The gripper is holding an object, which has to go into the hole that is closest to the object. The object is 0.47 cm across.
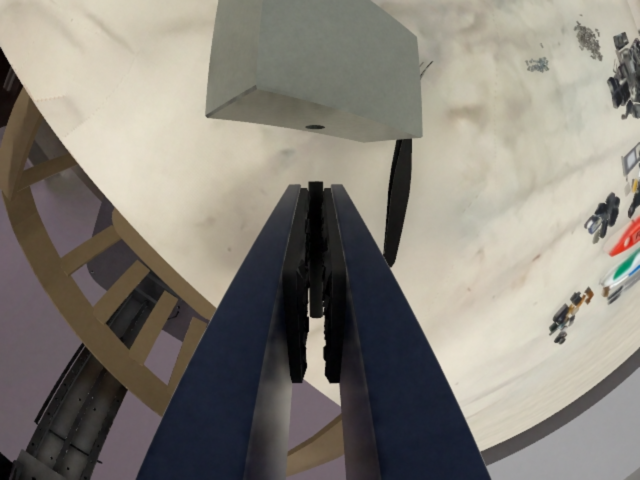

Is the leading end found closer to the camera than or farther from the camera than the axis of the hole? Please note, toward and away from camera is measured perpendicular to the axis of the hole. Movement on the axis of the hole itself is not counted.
farther
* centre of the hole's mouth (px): (315, 127)
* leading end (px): (315, 181)
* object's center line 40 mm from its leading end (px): (316, 301)
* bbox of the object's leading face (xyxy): [308, 181, 323, 181]
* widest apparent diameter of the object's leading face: 15 px
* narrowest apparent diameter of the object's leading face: 0 px
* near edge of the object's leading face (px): (315, 181)
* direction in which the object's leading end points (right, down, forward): [0.00, -0.98, -0.17]
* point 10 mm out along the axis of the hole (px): (314, 161)
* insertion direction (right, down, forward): [0.01, -0.98, -0.18]
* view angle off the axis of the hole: 78 deg
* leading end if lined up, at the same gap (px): (314, 180)
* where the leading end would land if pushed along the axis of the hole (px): (316, 132)
